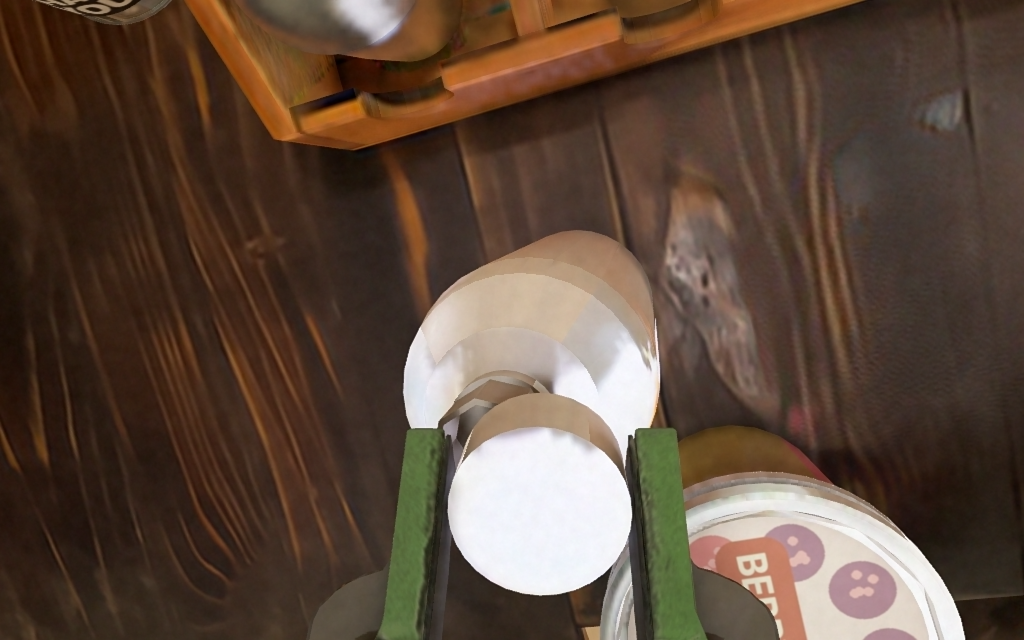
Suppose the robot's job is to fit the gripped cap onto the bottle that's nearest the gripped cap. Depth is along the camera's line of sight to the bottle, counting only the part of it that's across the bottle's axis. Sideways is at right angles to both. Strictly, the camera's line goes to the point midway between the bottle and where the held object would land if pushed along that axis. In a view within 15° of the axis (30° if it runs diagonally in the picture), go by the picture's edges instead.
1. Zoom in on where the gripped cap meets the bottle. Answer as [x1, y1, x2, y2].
[350, 230, 760, 640]
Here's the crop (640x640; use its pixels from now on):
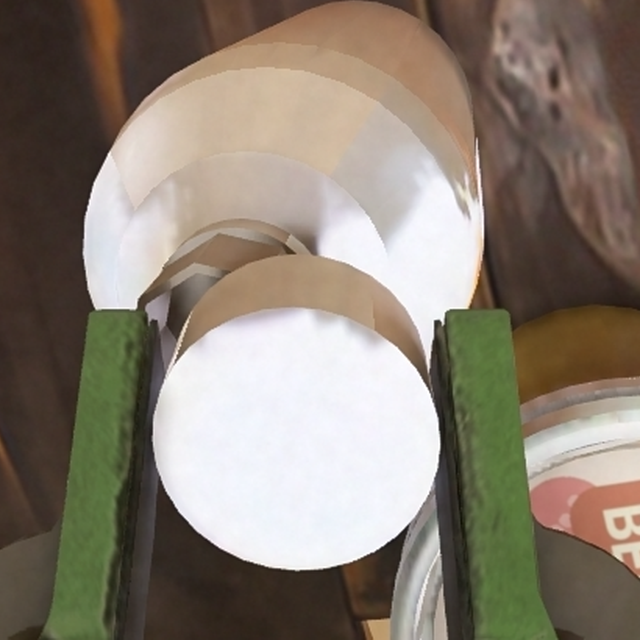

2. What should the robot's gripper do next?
Tilt the gripped cap's rear end 7° to the left, pivoting on its leading end. Shift the gripped cap 12.1 mm to the left and 10.3 mm away from the viewer. Then slide it straight on.

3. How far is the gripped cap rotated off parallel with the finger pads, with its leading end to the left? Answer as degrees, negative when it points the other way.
-1

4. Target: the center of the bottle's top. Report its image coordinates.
x=214, y=351

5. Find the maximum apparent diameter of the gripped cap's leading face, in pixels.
251 px

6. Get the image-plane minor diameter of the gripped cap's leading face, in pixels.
230 px

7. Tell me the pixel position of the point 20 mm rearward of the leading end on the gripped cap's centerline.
x=294, y=449

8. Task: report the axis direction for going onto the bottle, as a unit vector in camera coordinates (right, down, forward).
[0.18, -0.18, 0.97]

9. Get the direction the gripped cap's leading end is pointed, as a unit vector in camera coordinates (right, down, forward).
[0.08, -0.22, 0.97]

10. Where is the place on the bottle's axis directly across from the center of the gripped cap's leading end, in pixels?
x=187, y=396

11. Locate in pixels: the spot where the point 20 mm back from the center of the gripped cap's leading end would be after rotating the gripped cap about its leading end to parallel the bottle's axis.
x=275, y=440

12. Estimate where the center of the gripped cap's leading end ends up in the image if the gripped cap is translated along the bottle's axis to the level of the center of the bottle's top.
x=316, y=330
